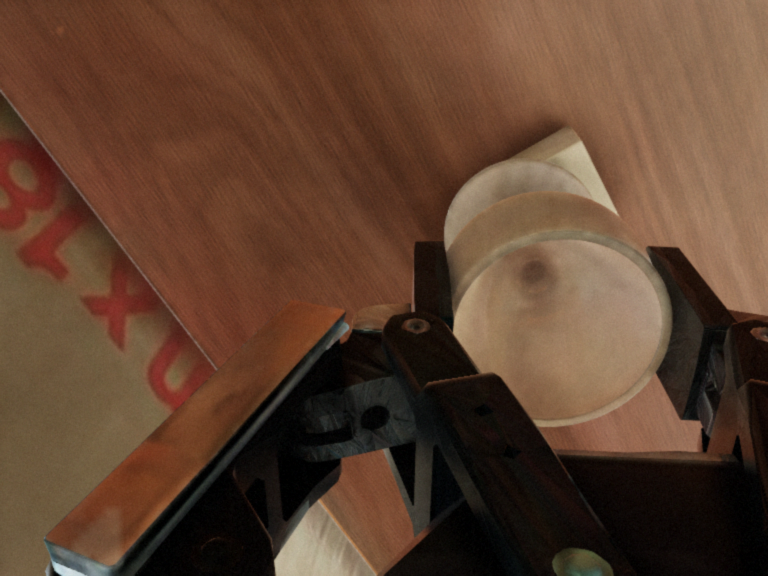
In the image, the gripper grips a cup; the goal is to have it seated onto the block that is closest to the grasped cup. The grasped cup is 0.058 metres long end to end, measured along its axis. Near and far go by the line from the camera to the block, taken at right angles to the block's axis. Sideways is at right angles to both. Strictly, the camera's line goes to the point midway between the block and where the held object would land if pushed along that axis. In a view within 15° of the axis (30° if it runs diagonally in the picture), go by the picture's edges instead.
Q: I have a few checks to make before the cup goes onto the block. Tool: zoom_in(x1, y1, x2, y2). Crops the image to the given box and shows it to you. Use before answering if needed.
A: zoom_in(350, 0, 730, 380)
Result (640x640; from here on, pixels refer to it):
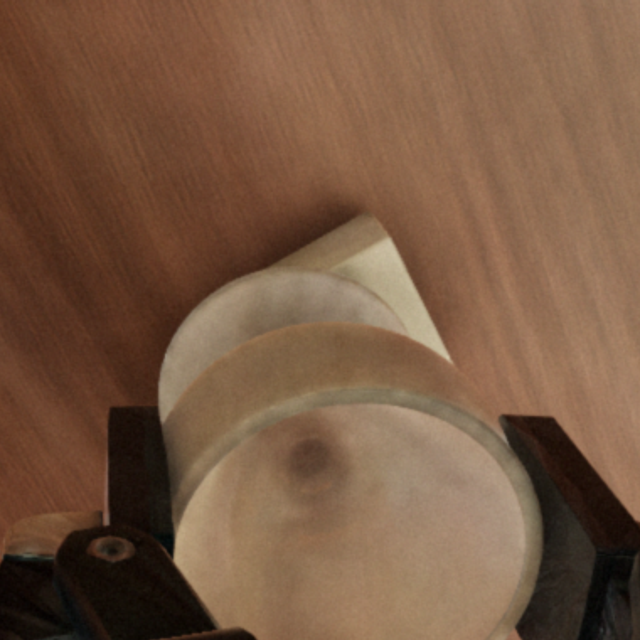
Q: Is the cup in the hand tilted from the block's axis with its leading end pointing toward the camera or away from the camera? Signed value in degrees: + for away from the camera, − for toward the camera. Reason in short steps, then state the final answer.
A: If it were straight, the cup would be seen about 27° from end-on
It's seen about 23° from end-on
Its tail end leans 27 - 23 = 4° toward the camera, so its leading end points away from the camera
Final answer: 4
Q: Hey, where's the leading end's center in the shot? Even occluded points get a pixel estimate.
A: x=285, y=387
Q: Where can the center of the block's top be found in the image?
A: x=345, y=354
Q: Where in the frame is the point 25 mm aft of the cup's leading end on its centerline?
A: x=308, y=452
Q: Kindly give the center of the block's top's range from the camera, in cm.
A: 20.6 cm
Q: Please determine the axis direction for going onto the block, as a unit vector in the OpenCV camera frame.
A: [-0.01, -0.49, 0.87]
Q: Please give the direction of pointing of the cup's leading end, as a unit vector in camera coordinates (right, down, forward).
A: [0.04, -0.45, 0.89]
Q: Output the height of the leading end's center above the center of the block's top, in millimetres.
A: 3.6
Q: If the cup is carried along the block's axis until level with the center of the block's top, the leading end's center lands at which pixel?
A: x=281, y=378
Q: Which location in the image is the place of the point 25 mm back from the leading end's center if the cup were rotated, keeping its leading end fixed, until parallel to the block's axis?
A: x=315, y=459
